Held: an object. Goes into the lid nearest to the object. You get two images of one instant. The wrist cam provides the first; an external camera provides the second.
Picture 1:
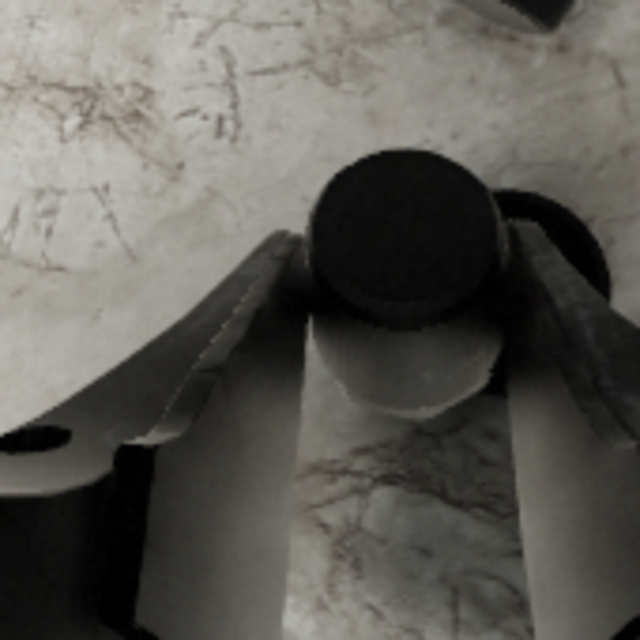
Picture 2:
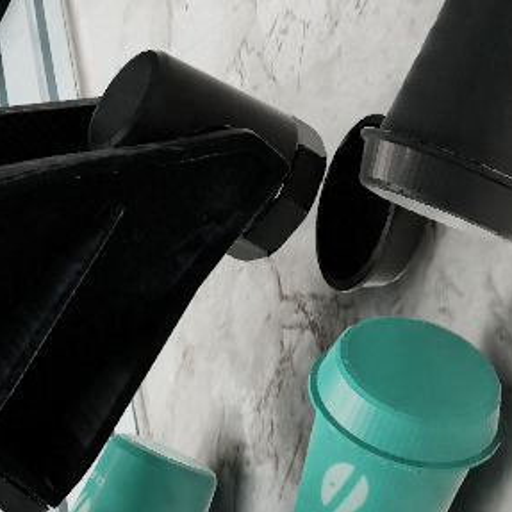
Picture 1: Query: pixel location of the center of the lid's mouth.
(509, 292)
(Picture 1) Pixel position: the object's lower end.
(409, 330)
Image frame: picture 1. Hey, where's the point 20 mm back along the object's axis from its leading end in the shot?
(407, 286)
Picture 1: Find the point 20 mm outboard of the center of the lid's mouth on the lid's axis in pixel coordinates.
(522, 282)
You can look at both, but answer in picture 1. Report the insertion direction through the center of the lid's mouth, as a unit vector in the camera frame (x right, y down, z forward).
[-0.05, 0.18, 0.98]
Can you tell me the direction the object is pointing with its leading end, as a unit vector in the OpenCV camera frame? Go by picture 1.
[-0.02, 0.44, 0.90]
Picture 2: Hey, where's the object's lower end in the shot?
(281, 197)
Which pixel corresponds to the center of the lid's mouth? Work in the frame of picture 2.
(355, 201)
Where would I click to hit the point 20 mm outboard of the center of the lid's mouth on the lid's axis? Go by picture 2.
(266, 179)
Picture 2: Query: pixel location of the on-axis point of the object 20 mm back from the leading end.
(204, 150)
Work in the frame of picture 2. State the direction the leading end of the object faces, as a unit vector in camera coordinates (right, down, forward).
[0.76, 0.46, 0.47]
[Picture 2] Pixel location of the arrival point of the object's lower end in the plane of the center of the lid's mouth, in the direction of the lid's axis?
(315, 205)
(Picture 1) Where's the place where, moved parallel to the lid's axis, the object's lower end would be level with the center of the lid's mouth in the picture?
(409, 331)
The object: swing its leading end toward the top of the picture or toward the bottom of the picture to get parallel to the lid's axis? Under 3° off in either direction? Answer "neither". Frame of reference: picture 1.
up
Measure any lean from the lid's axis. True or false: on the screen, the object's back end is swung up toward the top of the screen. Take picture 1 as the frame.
True
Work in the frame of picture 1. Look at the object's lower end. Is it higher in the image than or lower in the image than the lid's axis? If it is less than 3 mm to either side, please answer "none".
lower
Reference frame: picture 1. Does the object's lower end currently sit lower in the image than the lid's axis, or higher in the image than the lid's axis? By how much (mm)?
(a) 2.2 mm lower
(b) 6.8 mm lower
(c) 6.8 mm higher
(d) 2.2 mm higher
b
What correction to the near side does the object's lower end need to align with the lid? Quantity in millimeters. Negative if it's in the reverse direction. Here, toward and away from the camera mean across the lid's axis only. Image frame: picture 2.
+18.3
